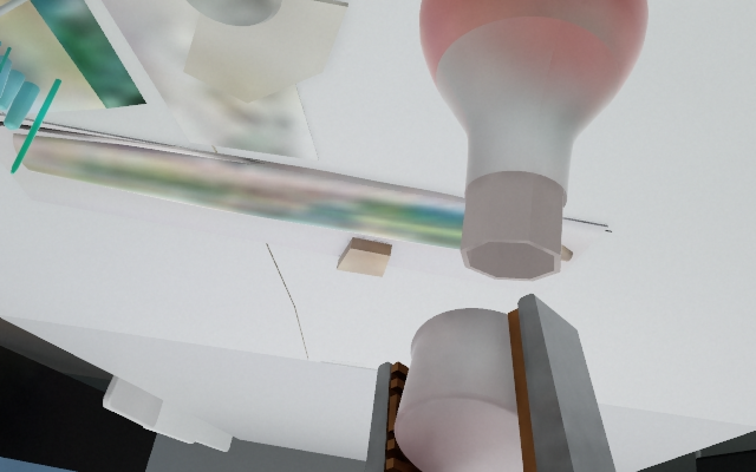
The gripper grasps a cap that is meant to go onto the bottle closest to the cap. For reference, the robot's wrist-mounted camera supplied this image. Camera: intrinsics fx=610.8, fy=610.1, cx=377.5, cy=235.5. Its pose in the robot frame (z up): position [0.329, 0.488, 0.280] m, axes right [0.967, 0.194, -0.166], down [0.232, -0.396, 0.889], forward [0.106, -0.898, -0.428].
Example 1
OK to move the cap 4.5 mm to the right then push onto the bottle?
Not yet. Swing the cap's rear end 28° away from the viewer, pivoting on its leading end. Then make that move, and push it straight on.
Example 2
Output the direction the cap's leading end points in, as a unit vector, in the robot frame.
[0.18, -0.43, -0.88]
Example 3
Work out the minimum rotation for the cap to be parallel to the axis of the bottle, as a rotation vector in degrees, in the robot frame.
[26, 11, 0]
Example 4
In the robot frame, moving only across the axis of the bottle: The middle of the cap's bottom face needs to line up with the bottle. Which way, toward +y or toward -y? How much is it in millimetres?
1.5 mm +y
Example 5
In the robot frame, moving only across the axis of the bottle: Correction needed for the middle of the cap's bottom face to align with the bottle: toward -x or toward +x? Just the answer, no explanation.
+x
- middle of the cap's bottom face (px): (480, 361)
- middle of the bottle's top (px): (510, 261)
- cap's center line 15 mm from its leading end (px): (472, 416)
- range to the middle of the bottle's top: 14.8 cm
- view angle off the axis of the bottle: 65°
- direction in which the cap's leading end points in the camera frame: [0.24, -0.57, 0.79]
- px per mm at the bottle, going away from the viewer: 1.8
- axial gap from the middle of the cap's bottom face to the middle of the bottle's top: 25.0 mm
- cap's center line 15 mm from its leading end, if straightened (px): (473, 431)
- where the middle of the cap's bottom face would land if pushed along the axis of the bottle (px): (490, 259)
